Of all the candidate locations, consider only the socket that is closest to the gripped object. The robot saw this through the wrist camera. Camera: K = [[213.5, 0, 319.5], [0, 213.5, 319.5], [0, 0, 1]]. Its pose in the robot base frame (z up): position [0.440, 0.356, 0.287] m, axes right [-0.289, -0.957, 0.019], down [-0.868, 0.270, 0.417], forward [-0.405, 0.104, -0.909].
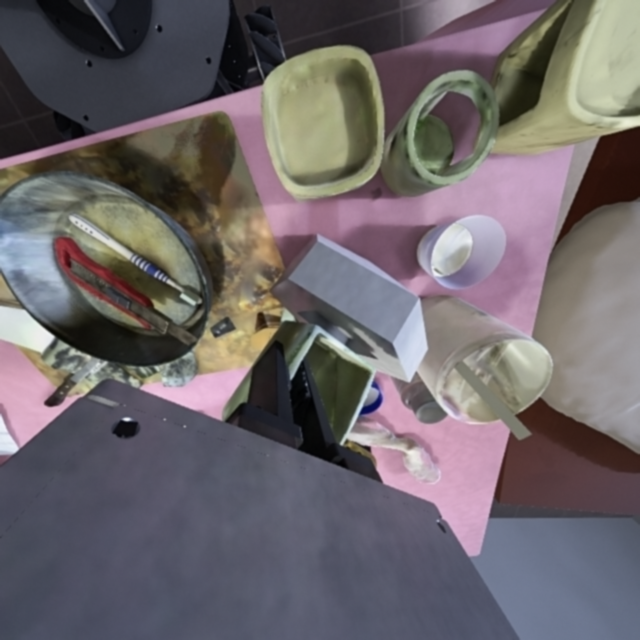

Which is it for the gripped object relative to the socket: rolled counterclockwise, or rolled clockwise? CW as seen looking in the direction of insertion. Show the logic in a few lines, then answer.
Across its leading end, its midline runs from (297,320) to (353,360)
Matched to the socket, that would run from (295,320) to (355,361)
So it's rolled about 6° clockwise
Final answer: Clockwise
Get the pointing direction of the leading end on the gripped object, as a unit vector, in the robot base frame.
[0.49, -0.69, -0.54]
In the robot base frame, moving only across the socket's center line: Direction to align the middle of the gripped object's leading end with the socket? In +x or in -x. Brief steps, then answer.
Move right ≈ 0.3 mm, along [-0.69, -0.65, 0.33]
Move away from the camera ≈ 30.0 mm, along [-0.58, 0.21, -0.79]
x: 0.3 × -0.69 + 30.0 × -0.58 = -17.6 mm
Final answer: -x
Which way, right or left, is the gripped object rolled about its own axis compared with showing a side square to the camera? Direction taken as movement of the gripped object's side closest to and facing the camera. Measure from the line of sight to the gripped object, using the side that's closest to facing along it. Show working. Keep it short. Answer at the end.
Across its leading end, its midline runs from (297,320) to (353,360)
Square to the camera, that would run from (293,322) to (362,362)
So it's rolled about 31° right
Final answer: Right
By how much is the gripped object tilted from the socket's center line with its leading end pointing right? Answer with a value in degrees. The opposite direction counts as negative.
-4
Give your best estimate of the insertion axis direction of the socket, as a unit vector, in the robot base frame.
[0.44, -0.73, -0.52]
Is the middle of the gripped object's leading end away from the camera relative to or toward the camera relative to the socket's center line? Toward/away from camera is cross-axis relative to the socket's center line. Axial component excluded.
Toward
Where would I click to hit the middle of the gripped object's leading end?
(327,342)
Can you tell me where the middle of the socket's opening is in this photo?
(333,333)
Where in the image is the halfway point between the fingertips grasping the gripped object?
(280,364)
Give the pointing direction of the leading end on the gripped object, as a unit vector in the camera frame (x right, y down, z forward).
[0.51, -0.83, 0.22]
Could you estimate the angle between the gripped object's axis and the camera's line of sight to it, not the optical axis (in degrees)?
81°
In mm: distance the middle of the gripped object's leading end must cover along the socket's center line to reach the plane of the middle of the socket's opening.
15.3 mm
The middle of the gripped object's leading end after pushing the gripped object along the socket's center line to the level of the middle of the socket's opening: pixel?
(337,328)
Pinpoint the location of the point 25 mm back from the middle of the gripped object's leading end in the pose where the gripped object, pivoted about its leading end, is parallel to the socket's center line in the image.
(311,366)
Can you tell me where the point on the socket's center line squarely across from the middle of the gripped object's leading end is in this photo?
(325,346)
